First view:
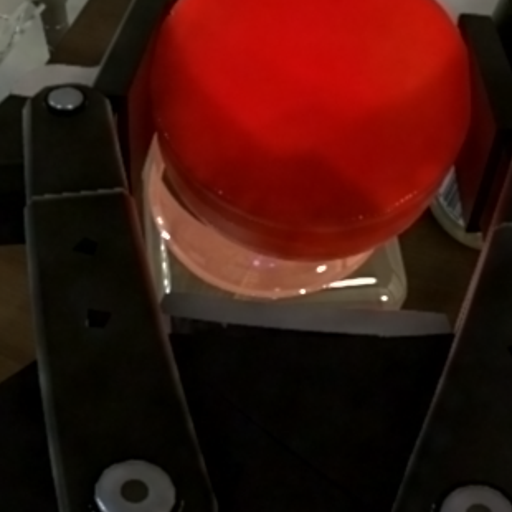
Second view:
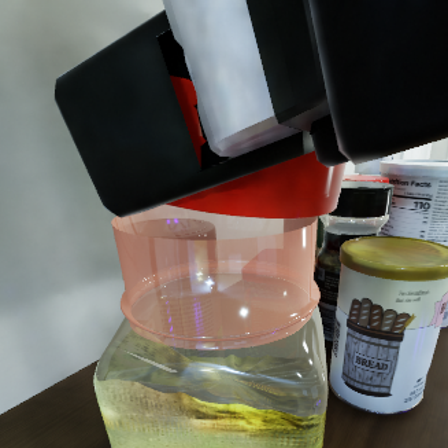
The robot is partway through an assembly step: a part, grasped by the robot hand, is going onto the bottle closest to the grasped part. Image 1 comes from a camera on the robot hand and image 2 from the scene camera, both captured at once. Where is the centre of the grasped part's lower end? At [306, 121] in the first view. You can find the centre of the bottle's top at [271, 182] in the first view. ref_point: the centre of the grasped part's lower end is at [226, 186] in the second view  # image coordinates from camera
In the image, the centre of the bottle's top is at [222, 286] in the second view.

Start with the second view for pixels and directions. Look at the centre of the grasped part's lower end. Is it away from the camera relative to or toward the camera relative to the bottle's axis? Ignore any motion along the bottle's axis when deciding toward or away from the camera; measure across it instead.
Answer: Away
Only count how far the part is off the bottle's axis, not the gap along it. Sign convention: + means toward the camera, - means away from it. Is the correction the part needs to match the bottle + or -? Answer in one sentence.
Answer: The correction is +.
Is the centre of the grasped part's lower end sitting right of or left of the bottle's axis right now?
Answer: Right
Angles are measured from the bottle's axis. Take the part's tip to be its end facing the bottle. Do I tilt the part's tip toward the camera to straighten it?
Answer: Yes.
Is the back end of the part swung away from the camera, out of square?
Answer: No
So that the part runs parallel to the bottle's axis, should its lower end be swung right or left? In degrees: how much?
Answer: 8° right
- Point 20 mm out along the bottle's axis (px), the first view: [276, 130]
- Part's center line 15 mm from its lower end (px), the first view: [312, 81]
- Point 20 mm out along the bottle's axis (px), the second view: [217, 209]
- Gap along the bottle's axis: 24.4 mm
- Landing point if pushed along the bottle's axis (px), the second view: [231, 280]
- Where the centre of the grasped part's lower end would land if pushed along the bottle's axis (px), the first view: [296, 186]
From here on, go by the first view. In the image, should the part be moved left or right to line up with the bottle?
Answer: Left
